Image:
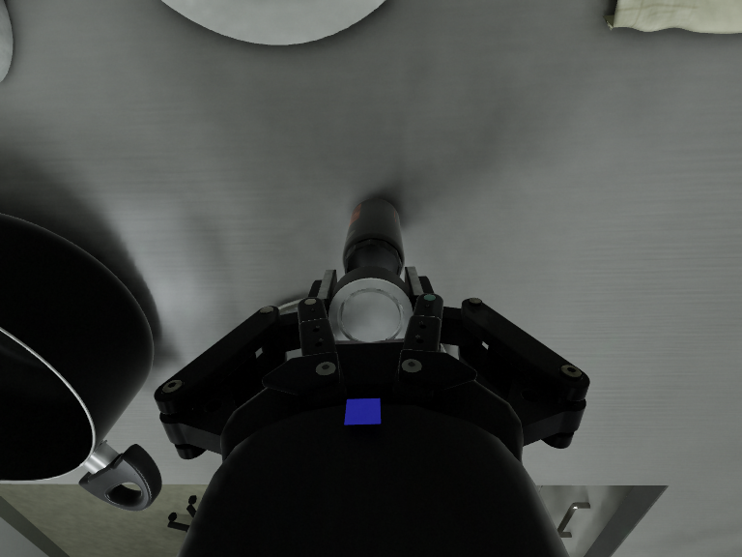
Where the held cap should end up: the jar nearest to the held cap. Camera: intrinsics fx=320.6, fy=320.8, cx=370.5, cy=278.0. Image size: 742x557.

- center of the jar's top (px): (373, 269)
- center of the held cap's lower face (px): (371, 301)
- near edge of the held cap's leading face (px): (372, 265)
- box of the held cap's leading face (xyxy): [332, 265, 409, 334]
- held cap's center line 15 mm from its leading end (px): (370, 316)
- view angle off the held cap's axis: 28°
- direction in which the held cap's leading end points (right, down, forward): [0.01, -0.41, 0.91]
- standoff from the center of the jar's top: 34.0 mm
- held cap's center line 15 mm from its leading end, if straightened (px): (370, 319)
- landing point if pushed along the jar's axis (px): (372, 270)
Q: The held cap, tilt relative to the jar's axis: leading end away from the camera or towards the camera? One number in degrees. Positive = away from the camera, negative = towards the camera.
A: 7
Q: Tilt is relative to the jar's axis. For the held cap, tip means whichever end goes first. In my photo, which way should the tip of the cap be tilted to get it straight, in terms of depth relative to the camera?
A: Toward the camera
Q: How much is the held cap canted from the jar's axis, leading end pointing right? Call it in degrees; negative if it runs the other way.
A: -1
